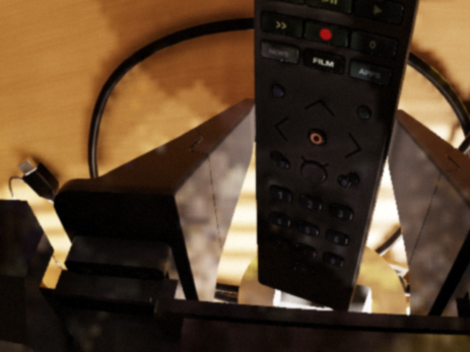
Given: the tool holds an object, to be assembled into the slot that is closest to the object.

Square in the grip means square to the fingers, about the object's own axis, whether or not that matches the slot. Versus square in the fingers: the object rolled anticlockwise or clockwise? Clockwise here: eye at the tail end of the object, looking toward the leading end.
Clockwise
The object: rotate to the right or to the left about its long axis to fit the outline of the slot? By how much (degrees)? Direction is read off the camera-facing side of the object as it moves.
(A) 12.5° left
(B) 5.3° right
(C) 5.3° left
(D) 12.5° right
D
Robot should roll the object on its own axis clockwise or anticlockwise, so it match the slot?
anticlockwise
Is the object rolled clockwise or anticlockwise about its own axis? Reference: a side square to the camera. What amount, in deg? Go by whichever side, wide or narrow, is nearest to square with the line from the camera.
15.2° clockwise
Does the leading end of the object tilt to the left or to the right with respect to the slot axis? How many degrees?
1.2° right
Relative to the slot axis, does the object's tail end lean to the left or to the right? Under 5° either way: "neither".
neither
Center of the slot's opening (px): [324, 296]
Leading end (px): [307, 285]
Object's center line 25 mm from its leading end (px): [311, 252]
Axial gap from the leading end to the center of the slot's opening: 9 mm
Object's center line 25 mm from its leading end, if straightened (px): [312, 252]
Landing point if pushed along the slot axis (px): [306, 295]
